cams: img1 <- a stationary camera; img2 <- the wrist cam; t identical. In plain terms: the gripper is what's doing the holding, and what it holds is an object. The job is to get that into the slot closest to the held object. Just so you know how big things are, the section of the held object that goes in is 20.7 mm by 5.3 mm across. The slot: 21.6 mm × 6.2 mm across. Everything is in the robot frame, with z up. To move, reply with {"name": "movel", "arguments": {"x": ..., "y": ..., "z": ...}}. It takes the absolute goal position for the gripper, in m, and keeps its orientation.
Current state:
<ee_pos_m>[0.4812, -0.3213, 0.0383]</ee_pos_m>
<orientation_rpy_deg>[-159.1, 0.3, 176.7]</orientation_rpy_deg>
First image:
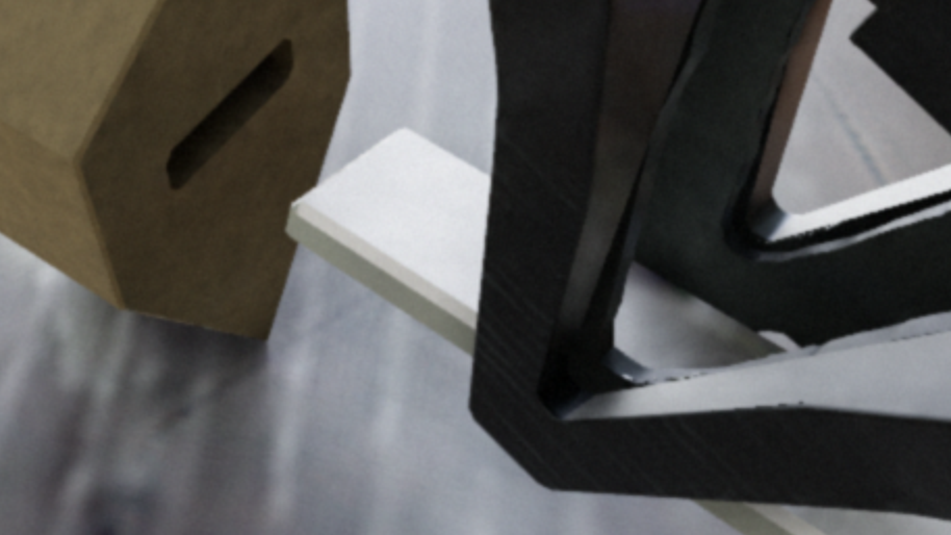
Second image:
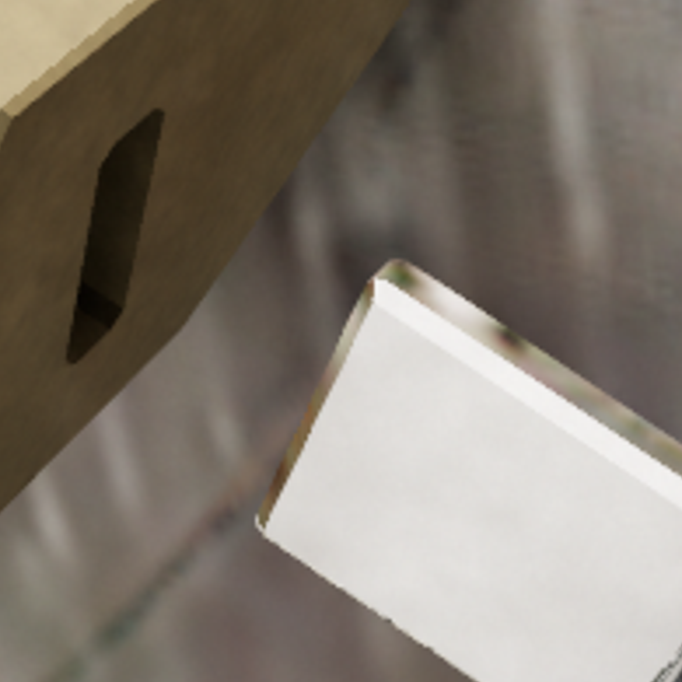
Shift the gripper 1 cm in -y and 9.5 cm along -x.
{"name": "movel", "arguments": {"x": 0.3862, "y": -0.3313, "z": 0.0383}}
